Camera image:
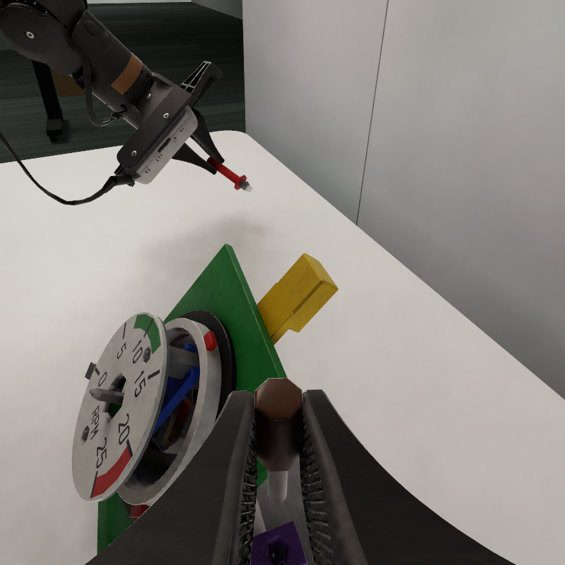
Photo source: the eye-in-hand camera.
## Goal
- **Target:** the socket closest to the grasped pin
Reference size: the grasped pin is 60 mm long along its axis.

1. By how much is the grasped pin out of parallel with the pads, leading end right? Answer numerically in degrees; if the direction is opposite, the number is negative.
0
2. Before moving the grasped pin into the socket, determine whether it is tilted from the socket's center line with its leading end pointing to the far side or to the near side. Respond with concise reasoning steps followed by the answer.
Leading end at (277, 501)
50 mm back along its center line: (278, 419)
If it were straight, that would be at (278, 407)
The difference has a component of 11.5 px to the near side
At about 3.53 px/mm, that's 11.5 / 3.53 = 3.3 mm
Its top leans asin(3.3 / 50) = 4° that way, so its leading end points to the far side
So: Far side
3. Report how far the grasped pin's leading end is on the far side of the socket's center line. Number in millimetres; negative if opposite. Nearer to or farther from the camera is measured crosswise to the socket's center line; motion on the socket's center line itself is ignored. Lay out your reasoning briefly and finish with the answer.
Leading end at (277, 501), socket at (275, 550)
Gap along the axis ≈ 29.5 mm
Pushed straight in, it lands at (276, 541)
Its miss has a component of 9.4 px to the far side
Scale that way ≈ 3.3 px/mm
Offset = 9.4 / 3.3 = 2.8 mm
So: 2.8
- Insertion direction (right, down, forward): [-0.02, 0.85, 0.52]
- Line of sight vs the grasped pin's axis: 21 degrees
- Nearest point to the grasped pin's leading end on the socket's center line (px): (276, 511)
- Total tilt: 4 degrees
